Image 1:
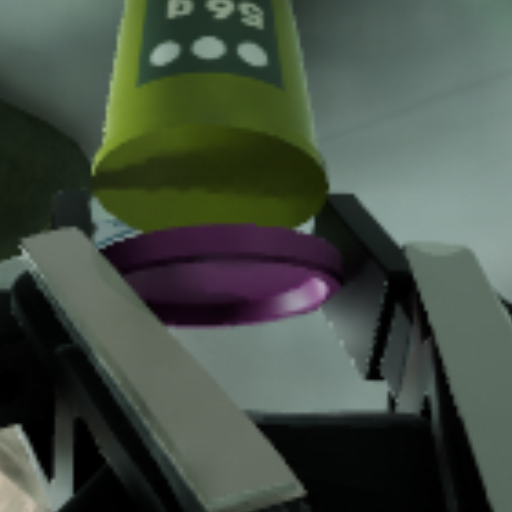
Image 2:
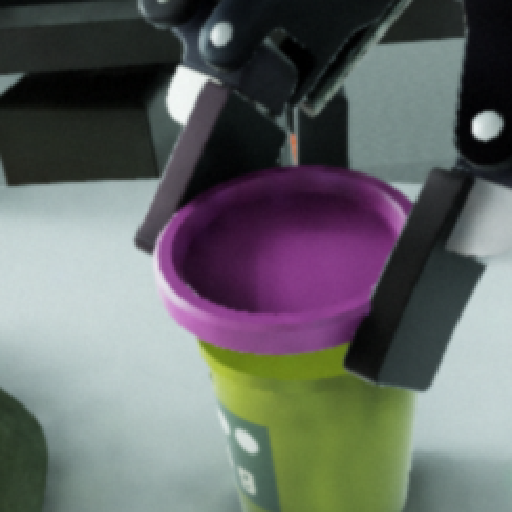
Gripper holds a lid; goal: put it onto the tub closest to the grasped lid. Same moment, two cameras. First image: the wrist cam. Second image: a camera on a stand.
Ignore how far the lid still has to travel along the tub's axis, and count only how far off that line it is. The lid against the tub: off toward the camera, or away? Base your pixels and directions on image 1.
away
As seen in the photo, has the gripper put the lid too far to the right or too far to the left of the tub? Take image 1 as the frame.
It has put it too far to the right.
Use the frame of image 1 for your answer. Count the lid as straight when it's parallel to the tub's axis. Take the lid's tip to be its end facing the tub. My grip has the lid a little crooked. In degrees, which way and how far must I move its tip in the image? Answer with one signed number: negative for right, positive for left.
-5°
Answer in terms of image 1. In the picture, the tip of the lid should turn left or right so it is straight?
right
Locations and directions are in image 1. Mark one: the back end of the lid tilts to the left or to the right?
right
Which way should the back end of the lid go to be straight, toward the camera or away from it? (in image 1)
Toward the camera, by 8°.
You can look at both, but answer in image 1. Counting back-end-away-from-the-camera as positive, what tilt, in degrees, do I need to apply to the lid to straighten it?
-8 degrees
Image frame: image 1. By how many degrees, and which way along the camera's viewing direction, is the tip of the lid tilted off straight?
8° toward the camera
